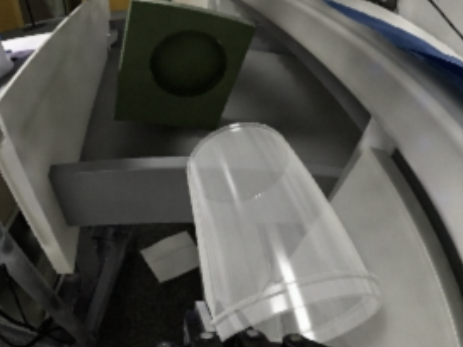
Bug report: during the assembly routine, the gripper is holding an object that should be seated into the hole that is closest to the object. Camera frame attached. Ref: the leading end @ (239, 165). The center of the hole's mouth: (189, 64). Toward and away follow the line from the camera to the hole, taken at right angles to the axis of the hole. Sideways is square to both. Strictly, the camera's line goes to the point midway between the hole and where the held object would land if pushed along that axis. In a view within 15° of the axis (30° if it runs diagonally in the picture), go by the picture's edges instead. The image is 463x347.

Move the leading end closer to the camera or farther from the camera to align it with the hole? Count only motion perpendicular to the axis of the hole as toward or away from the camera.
Closer
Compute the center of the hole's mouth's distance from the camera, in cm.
35.6 cm
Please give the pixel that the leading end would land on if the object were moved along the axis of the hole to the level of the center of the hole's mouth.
(196, 76)
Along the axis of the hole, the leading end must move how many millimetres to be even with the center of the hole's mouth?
Can't tell exactly from this far: probably 151 to 187 mm. A closer look would settle it.
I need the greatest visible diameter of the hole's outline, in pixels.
78 px
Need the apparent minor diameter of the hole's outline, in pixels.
66 px
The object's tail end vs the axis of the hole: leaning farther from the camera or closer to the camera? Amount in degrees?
0 degrees
